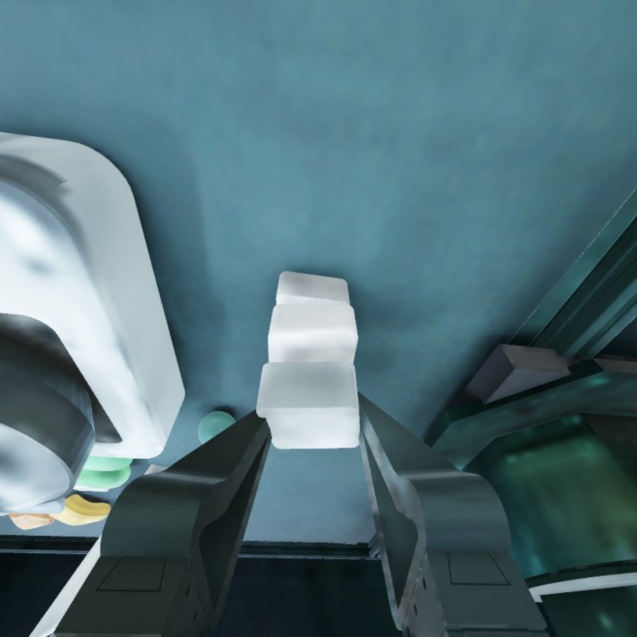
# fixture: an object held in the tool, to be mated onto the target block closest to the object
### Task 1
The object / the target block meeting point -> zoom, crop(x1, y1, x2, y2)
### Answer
crop(210, 290, 400, 480)
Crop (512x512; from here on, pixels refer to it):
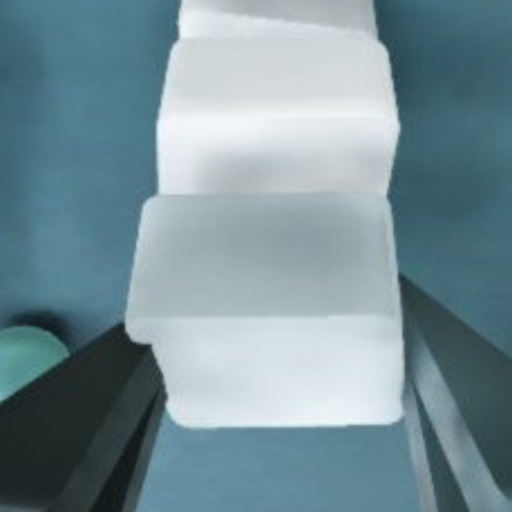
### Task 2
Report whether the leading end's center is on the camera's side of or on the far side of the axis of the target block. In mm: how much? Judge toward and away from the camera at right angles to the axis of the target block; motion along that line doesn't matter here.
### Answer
5 mm to the far side
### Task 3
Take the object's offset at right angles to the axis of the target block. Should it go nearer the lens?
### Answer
Yes
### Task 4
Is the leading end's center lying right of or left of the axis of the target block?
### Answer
right
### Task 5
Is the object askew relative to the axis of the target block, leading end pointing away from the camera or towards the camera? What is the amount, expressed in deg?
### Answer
5.8° towards
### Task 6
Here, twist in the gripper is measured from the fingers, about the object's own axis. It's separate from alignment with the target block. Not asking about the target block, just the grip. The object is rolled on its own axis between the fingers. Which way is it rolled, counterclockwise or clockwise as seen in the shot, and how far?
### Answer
Counterclockwise, 6.2°
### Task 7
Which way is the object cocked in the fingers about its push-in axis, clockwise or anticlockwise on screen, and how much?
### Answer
anticlockwise, 6.2°
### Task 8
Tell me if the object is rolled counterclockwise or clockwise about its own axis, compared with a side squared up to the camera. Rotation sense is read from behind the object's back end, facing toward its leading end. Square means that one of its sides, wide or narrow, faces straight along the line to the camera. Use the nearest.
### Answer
counterclockwise
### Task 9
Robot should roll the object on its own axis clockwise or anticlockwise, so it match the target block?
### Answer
clockwise
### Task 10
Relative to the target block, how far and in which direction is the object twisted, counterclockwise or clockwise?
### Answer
It's twisted 5.9° counterclockwise.
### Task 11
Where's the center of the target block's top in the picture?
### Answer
(270, 200)
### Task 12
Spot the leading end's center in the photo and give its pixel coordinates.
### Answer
(279, 256)
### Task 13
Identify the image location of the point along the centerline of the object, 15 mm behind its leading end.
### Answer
(277, 338)
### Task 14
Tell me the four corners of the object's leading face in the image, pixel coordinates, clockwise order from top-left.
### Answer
(138, 192), (395, 180), (394, 308), (186, 315)
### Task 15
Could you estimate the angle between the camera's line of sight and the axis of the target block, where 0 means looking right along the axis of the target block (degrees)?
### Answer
49.5
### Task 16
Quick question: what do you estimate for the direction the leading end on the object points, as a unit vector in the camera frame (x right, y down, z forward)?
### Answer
[0.01, -0.72, 0.69]
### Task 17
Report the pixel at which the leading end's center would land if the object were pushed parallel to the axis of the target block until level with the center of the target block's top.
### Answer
(279, 220)
